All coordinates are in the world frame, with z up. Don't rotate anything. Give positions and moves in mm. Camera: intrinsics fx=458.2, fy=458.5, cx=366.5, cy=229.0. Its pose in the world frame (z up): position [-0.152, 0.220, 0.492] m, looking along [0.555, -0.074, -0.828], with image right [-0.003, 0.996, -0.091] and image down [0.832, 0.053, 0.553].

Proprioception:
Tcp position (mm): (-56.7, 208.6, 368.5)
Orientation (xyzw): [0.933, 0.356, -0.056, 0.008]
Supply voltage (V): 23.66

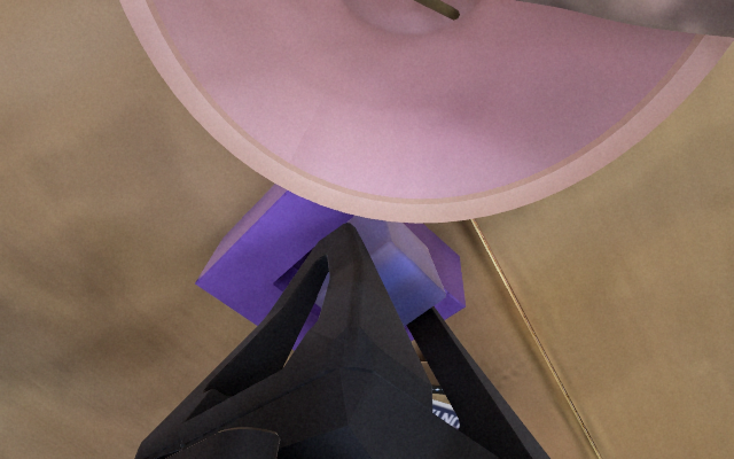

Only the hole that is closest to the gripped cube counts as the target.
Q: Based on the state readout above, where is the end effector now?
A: (-56.7, 208.6, 368.5)

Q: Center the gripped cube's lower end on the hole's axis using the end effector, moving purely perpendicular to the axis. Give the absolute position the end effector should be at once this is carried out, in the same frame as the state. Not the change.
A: (-34.1, 191.1, 368.5)
